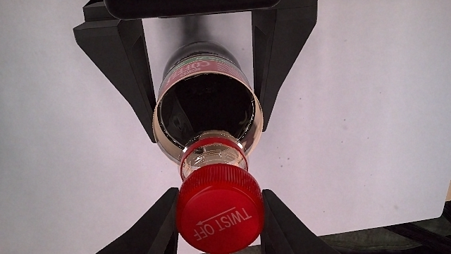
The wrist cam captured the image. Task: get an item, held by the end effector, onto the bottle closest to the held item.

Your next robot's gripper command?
Tilt the item's back end 5.0° to the right and 3.2° further from the camera, pivoting on its leading end. Move the item 1 mm to the left and 7 mm further from the camera. Then guide it straight on.

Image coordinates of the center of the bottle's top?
(216, 187)

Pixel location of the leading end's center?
(220, 199)

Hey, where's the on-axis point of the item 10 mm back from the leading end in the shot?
(220, 217)

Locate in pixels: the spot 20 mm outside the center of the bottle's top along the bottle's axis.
(220, 220)

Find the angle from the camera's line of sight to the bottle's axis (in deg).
36.2°

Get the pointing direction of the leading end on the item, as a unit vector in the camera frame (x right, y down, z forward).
[-0.01, -0.39, 0.92]

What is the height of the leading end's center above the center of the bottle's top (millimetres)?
17 mm

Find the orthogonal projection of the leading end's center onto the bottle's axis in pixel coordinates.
(220, 214)

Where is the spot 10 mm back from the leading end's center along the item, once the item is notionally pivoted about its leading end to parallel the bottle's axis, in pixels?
(222, 218)

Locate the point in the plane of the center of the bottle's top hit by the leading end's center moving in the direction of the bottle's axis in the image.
(216, 173)
